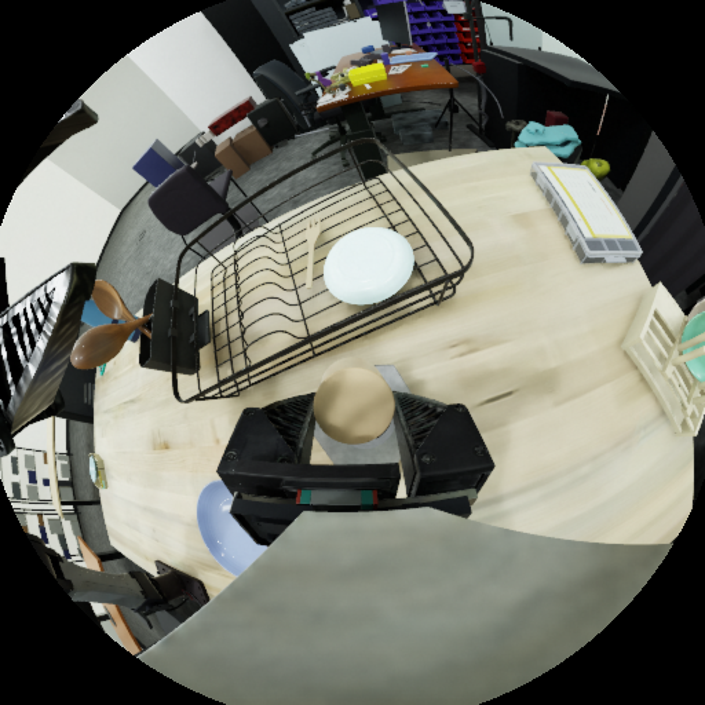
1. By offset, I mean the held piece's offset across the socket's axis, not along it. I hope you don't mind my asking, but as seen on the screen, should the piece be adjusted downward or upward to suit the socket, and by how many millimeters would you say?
Downward, 33 mm
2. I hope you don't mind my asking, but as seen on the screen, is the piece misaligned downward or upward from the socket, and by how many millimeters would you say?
Upward, 33 mm
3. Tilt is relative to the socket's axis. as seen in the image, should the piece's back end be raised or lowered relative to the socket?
it should be raised.
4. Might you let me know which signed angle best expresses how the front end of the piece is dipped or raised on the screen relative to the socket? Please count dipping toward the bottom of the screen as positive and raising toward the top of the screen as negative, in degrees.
-8°
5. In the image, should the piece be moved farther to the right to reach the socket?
Yes
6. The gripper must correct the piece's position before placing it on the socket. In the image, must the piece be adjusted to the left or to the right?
To the right
